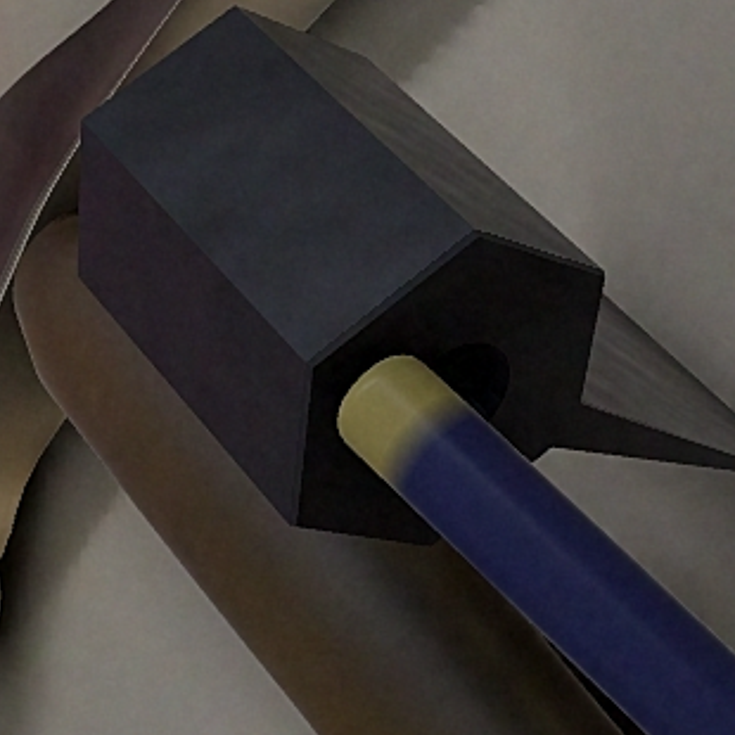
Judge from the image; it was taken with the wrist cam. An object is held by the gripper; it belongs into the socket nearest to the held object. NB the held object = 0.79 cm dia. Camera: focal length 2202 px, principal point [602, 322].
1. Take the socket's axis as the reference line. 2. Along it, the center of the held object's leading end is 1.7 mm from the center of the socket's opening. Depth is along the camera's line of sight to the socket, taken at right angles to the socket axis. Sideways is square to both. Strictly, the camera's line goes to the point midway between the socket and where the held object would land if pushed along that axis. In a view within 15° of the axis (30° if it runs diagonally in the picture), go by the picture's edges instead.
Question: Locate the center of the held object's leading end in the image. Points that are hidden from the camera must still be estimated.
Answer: [372, 390]
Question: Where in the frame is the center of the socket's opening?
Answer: [453, 399]
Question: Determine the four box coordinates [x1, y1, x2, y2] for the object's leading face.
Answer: [330, 347, 412, 432]
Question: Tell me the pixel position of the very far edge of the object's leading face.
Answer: [387, 406]
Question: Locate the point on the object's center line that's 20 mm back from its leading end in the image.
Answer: [564, 573]
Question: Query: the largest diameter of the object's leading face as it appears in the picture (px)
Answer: 110
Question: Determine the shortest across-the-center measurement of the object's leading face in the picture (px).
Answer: 46
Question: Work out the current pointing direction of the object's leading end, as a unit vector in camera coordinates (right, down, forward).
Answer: [-0.70, -0.62, 0.37]
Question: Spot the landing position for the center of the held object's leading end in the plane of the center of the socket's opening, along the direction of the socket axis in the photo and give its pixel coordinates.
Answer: [359, 377]
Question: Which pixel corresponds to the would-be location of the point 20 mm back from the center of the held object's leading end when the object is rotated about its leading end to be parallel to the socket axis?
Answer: [532, 560]
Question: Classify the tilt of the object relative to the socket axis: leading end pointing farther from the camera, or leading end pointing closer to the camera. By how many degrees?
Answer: 14 degrees closer
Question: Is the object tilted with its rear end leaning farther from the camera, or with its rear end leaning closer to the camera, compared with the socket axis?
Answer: Farther
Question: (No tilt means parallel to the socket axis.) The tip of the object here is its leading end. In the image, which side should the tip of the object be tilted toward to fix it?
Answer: Right
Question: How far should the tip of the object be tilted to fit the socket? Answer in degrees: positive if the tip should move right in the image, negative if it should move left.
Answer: +3°
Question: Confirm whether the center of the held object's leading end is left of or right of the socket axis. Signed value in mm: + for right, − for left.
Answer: -4
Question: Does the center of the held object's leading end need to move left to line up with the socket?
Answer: No
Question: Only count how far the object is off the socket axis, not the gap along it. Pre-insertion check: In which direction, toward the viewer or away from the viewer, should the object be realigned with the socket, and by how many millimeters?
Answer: Away from the viewer, 10 mm
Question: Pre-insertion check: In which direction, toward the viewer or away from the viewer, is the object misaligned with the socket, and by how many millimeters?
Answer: Toward the viewer, 10 mm
